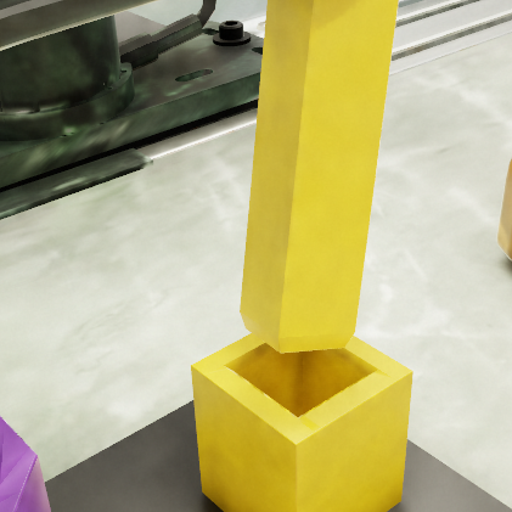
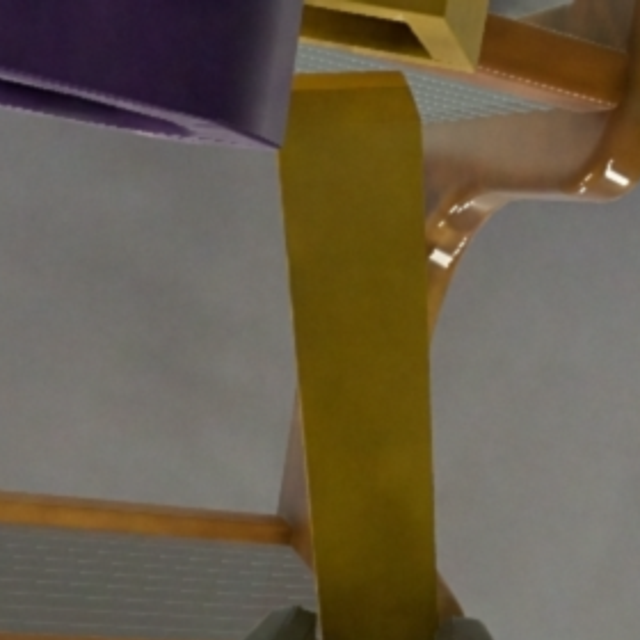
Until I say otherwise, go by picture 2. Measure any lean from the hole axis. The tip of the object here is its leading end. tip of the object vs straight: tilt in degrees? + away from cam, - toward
-15°
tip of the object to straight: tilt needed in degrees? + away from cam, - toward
+15°
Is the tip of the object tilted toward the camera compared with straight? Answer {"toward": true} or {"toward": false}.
{"toward": true}
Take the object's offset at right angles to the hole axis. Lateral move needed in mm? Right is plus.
-2 mm
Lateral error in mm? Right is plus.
2 mm
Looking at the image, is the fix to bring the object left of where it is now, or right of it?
The fix is to bring it left.
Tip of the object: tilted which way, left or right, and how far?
13° to the left
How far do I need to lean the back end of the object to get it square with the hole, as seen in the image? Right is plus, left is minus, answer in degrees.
-13°
